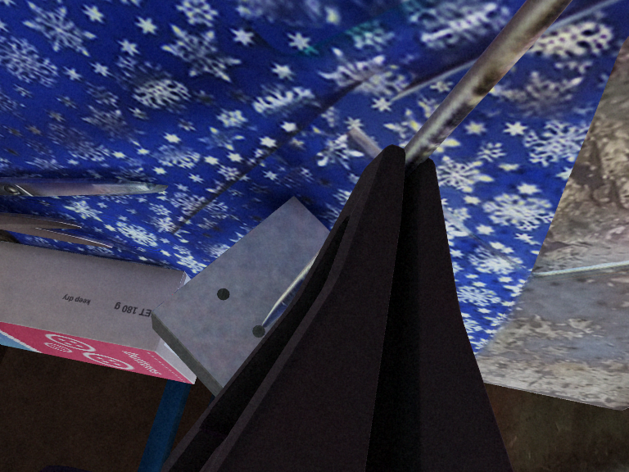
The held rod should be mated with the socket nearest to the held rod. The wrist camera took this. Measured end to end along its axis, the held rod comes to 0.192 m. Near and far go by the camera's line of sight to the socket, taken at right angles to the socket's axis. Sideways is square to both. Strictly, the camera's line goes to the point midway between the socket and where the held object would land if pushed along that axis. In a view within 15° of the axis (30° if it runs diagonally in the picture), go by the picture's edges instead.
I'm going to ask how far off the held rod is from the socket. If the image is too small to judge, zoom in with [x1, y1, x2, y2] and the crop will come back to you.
[200, 280, 300, 380]
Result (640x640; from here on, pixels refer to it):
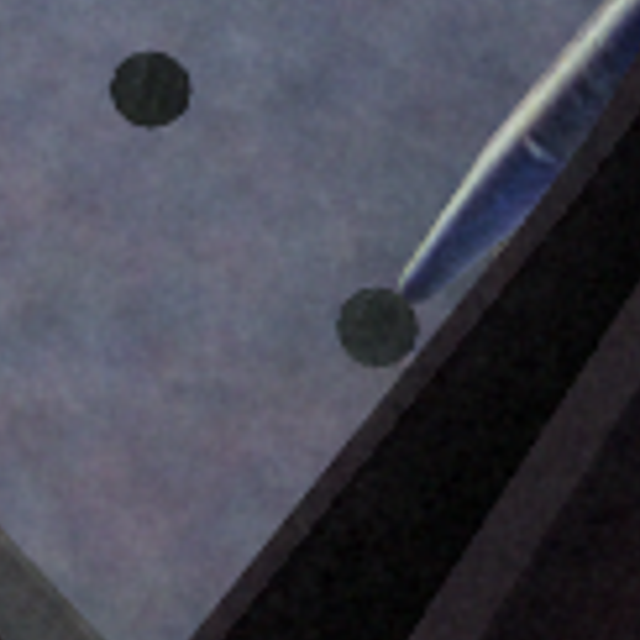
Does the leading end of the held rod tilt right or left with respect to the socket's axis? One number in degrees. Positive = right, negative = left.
-3
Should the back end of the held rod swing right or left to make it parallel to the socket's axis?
Left
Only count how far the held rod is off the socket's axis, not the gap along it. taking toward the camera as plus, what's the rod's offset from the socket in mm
-2.4 mm
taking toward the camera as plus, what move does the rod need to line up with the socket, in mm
+2.4 mm
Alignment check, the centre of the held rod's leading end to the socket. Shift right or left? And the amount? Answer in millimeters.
Left, 0.8 mm
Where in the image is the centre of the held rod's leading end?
(412, 291)
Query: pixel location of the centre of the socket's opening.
(377, 327)
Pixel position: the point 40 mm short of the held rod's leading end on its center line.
(568, 115)
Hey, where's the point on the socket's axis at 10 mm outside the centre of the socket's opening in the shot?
(401, 287)
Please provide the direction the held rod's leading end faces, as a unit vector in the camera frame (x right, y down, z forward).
[-0.29, 0.38, 0.88]
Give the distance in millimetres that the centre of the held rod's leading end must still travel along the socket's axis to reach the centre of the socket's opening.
2.4 mm
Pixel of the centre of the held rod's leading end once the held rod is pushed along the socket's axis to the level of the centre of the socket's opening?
(407, 301)
